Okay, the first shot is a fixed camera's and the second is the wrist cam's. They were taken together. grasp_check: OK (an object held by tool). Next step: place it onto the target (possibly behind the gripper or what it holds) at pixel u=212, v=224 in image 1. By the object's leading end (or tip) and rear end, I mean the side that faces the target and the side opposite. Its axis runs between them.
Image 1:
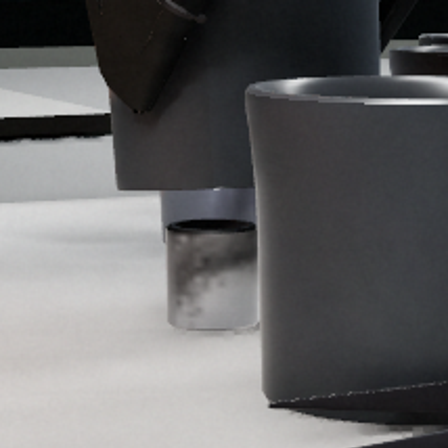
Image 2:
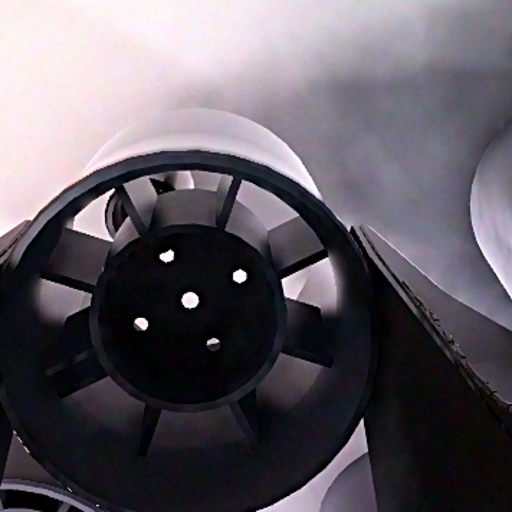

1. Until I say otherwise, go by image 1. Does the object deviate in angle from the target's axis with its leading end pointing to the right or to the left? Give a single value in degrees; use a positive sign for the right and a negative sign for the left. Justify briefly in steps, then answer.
Leading end at (251, 183)
30 mm back along its center line: (242, 29)
If it were straight, that would be at (249, 29)
The difference has a component of 7.1 px to the left
At about 5.17 px/mm, that's 7.1 / 5.17 = 1.4 mm
Its rear end leans asin(1.4 / 30) = 3° that way, so its leading end points to the right
So: 3
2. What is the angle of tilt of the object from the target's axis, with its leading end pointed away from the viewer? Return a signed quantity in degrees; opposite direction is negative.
-5
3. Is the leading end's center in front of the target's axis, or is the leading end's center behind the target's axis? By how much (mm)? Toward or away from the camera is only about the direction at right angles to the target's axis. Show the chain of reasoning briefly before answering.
Image 1: leading end at (251, 183), target at (212, 224)
Image 2: leading end at (195, 234), target at (146, 218)
Let g be the gap along the axis, d the offset away from image 1's camera, and s the offset to the right in image 1
s ≈ 7.6 mm
In image 1 it looks 8.0 mm out along the axis: 0.99 g + 0.14 d = 8.0
In image 2 it looks 0.2 mm out along the axis: 0.39 g - 0.79 d + 0.47 s = 0.2
Solving: g = 7.0 mm, d = 7.7 mm
So: 7.7 mm behind
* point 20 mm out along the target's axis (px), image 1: (210, 120)
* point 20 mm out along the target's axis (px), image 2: (133, 259)
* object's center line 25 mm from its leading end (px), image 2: (192, 279)
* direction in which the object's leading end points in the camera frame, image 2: [-0.03, -0.12, 0.99]
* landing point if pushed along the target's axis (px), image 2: (197, 220)
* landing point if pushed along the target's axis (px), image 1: (251, 218)
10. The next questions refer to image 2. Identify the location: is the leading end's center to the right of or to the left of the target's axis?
right
